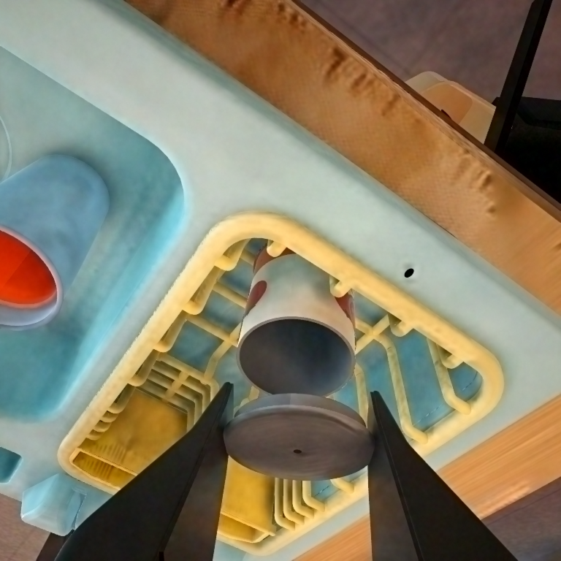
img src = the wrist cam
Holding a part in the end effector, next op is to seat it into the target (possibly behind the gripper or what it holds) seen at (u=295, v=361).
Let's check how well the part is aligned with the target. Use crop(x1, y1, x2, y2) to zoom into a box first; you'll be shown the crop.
crop(170, 231, 500, 561)
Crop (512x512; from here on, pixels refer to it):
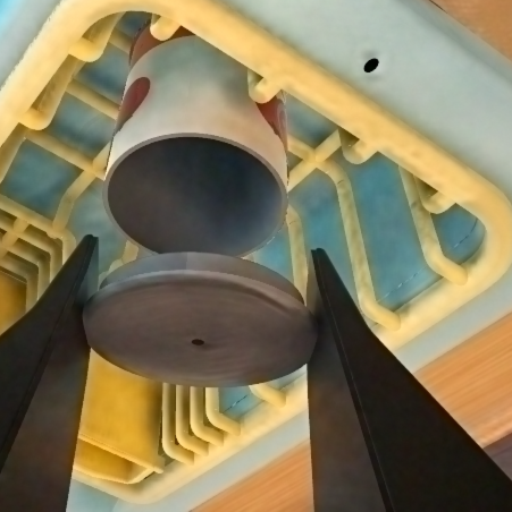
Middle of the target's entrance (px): (194, 202)
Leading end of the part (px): (200, 305)
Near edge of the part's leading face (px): (205, 251)
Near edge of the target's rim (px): (198, 135)
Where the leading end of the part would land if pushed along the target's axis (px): (208, 182)
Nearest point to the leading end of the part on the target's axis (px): (183, 325)
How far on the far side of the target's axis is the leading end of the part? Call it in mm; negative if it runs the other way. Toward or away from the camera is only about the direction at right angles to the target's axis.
-6.8
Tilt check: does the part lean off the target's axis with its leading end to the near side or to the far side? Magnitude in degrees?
Near side, 10.3 degrees
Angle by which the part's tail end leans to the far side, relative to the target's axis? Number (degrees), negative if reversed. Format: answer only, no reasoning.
10.3
